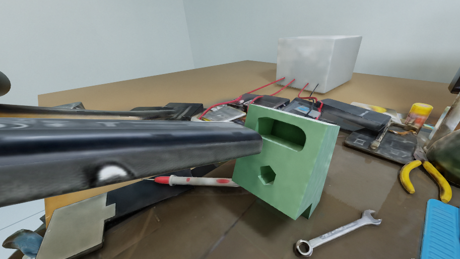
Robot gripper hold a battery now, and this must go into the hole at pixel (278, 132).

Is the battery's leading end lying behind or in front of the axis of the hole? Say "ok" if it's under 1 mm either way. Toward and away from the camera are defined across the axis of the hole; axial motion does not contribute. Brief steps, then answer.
Leading end at [242, 136], hole at [278, 132]
Gap along the axis ≈ 13.2 mm
Pushed straight in, it lands at [251, 135]
Its miss has a component of 27.1 px away from the viewer
Scale that way ≈ 0.98 px/mm
Offset = 27.1 / 0.98 = 27.7 mm
So: behind
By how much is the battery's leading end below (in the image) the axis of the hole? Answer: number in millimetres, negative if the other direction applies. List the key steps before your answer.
Leading end at [242, 136], hole at [278, 132]
Gap along the axis ≈ 13.2 mm
Pushed straight in, it lands at [251, 135]
Its miss has a component of 2.5 px toward the bottom of the picture
Scale that way ≈ 1.15 px/mm
Offset = 2.5 / 1.15 = 2.2 mm
So: +2.2
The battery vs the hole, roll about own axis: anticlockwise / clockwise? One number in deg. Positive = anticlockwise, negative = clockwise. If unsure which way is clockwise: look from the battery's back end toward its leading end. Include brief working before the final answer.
Across its leading end, its midline runs from [240, 146] to [244, 126]
Matched to the hole, that would run from [240, 146] to [244, 126]
So it's rolled about 0°
So: 0
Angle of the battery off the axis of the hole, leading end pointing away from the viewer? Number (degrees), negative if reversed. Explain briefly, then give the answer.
Leading end at [242, 136]
50 mm back along its center line: [189, 140]
If it were straight, that would be at [192, 138]
The difference has a component of 3.0 px away from the viewer
At about 0.95 px/mm, that's 3.0 / 0.95 = 3.2 mm
Its back end leans asin(3.2 / 50) = 4° that way, so its leading end points toward the viewer
So: -4
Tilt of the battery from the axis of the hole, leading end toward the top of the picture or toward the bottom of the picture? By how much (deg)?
up, 1°
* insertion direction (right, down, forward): [0.59, -0.05, 0.80]
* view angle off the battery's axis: 43°
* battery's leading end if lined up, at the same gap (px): [270, 132]
